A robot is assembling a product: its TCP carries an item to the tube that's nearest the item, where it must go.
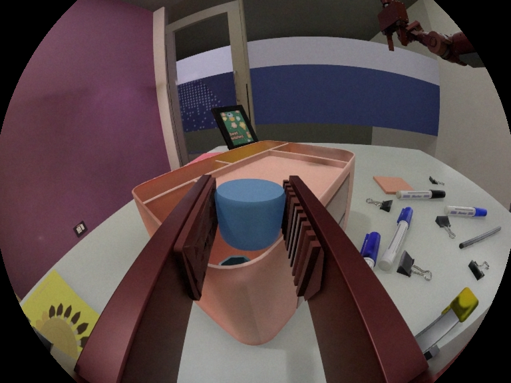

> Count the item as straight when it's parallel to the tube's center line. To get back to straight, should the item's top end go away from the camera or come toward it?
Toward

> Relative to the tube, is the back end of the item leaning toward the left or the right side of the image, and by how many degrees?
Toward the right side, 7 degrees

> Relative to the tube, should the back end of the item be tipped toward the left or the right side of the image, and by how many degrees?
Toward the left side, 7 degrees

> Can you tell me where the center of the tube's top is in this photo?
(235, 268)

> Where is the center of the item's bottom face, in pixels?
(249, 233)

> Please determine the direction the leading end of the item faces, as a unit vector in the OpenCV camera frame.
[-0.02, 0.93, 0.35]

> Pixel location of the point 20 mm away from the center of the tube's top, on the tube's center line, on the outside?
(228, 240)

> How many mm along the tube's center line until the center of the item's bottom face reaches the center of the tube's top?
22.3 mm

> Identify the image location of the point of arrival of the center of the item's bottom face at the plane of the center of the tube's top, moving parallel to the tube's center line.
(254, 266)
